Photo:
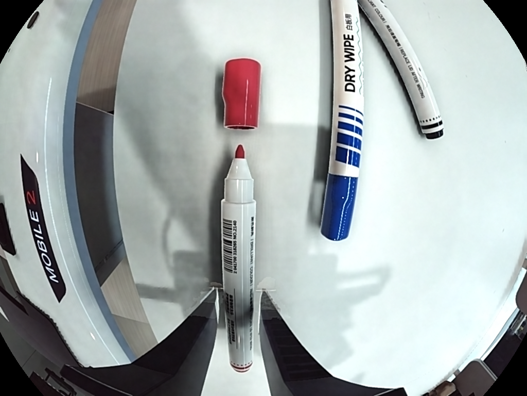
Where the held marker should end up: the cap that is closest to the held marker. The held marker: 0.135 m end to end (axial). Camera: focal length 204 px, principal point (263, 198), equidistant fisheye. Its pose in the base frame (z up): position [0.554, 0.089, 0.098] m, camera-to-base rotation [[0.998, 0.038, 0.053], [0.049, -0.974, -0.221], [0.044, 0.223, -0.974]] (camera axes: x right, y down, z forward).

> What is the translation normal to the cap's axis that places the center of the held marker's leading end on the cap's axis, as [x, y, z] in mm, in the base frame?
[-0.4, 0.0, -4.7]
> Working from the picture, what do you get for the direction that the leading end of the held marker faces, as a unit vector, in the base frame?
[-0.01, 1.00, -0.07]
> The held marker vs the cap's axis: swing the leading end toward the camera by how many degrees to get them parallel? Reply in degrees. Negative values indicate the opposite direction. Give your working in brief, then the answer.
If it were straight, the held marker would be seen about 88° from end-on
It's seen about 84° from end-on
Its rear end leans 88 - 84 = 4° toward the camera, so its leading end points away from the camera
Answer: +4
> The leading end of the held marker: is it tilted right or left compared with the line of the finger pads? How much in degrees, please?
right, 1°
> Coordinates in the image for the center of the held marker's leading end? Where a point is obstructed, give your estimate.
(240, 144)
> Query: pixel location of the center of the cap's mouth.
(240, 127)
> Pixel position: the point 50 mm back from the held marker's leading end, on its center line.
(238, 257)
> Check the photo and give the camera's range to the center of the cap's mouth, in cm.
9.1 cm
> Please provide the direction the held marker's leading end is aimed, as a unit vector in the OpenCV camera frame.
[0.04, -0.99, -0.15]
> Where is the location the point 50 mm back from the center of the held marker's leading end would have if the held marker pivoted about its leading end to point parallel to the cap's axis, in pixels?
(237, 254)
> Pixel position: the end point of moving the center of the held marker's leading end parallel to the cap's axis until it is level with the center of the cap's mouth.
(241, 126)
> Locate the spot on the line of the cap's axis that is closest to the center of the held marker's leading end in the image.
(240, 144)
